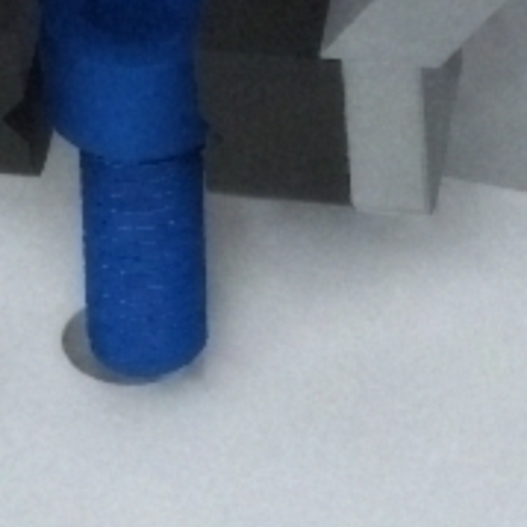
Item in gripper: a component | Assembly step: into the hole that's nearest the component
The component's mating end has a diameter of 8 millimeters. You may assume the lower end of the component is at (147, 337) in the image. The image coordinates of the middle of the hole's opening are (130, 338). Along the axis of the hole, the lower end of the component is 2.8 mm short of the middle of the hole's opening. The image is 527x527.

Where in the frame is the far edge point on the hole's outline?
(130, 293)

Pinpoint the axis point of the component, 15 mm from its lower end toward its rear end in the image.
(141, 163)

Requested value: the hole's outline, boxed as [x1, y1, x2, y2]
[63, 294, 198, 382]

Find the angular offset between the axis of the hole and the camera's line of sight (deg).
49

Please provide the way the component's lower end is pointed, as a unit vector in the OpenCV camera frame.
[0.03, 0.74, 0.67]

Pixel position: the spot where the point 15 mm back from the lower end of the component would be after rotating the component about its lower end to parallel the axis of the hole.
(146, 162)

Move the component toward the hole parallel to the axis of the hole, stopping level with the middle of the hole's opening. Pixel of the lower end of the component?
(147, 368)

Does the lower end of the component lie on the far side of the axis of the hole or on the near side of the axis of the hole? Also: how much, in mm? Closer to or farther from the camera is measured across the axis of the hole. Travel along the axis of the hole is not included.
3 mm to the near side

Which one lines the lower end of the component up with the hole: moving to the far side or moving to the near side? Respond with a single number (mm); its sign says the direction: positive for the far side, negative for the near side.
3

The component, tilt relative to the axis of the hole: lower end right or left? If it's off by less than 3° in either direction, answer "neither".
neither
